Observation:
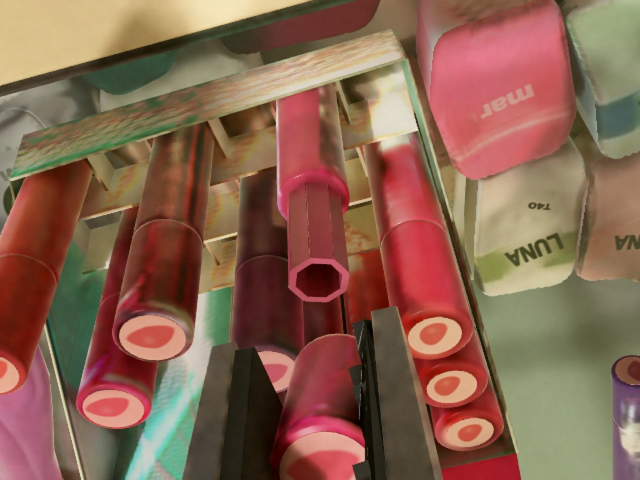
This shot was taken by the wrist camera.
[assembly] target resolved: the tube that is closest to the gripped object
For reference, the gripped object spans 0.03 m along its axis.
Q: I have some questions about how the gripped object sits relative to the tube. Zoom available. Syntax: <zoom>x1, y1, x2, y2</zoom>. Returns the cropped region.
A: <zoom>260, 160, 580, 480</zoom>
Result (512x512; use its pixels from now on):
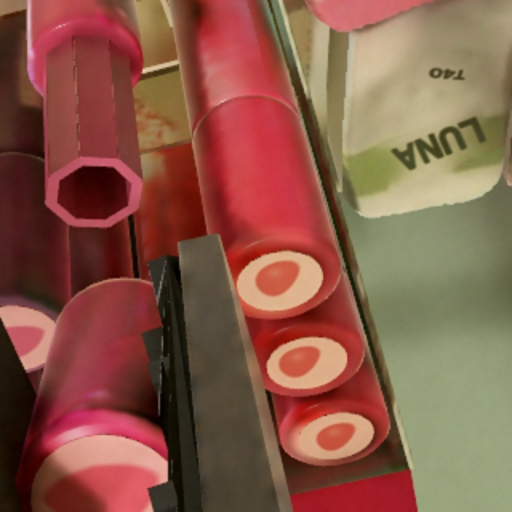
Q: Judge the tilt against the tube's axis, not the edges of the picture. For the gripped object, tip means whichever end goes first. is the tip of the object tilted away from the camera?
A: yes
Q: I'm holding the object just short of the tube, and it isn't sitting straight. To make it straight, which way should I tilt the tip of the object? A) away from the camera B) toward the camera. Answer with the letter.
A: B
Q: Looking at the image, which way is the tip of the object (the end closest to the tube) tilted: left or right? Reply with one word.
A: right
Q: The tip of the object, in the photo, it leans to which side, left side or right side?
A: right
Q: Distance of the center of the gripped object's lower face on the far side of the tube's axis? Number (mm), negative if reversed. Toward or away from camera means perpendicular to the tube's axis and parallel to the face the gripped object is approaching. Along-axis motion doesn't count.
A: 0
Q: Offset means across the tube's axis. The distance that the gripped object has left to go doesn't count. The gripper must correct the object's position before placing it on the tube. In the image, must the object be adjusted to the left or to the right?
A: To the left
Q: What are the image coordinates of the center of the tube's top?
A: (93, 193)
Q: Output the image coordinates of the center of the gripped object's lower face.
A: (127, 345)
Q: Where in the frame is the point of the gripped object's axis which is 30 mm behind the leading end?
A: (107, 501)
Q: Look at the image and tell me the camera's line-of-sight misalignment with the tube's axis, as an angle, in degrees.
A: 43°
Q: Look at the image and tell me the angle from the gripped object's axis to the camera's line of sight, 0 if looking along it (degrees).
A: 27°
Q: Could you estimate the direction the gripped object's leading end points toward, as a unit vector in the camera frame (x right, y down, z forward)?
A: [0.08, -0.29, 0.95]
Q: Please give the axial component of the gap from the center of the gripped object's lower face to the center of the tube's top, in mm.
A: 25 mm
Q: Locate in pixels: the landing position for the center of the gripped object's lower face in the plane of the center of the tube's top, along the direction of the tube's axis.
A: (114, 194)
